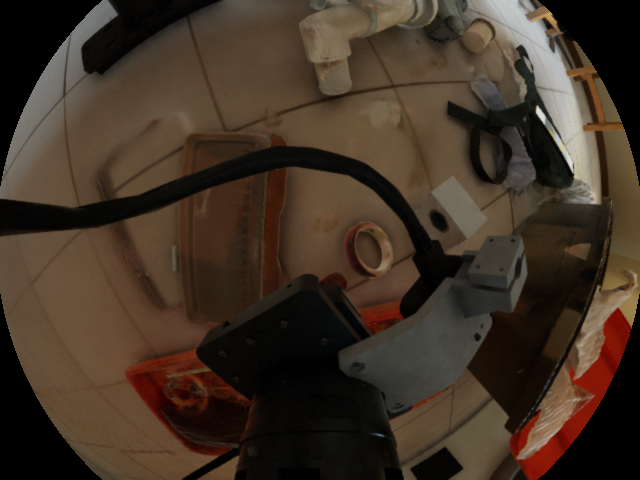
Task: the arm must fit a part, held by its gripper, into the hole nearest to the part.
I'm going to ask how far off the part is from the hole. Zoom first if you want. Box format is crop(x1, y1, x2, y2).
crop(300, 140, 500, 340)
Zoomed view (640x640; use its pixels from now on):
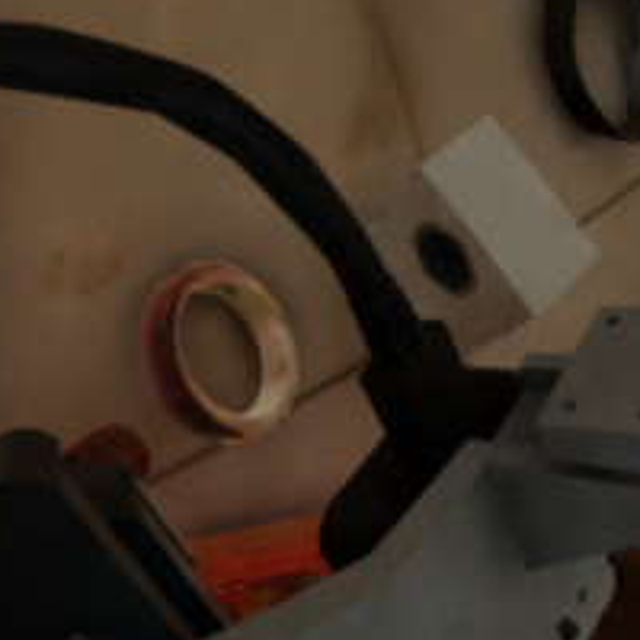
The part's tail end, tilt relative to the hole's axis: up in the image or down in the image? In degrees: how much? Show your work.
Leading end at (143, 439)
10 mm back along its center line: (111, 462)
If it were straight, that would be at (110, 461)
The difference has a component of 0.6 px down in the image
At about 3.97 px/mm, that's 0.6 / 3.97 = 0.2 mm
Its tail end leans asin(0.2 / 10) = 1° that way, so its leading end points up in the image
=> Down, 1°
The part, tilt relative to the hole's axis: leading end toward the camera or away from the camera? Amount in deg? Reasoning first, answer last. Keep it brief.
If it were straight, the part would be seen about 84° from end-on
It's seen about 93° from end-on
Its tail end leans 93 - 84 = 9° away from the camera, so its leading end points toward the camera
=> Toward, 9°
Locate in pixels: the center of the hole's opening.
(443, 260)
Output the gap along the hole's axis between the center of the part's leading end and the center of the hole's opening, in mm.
100.9 mm
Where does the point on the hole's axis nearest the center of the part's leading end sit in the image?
(165, 471)
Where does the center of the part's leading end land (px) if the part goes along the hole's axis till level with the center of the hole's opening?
(423, 232)
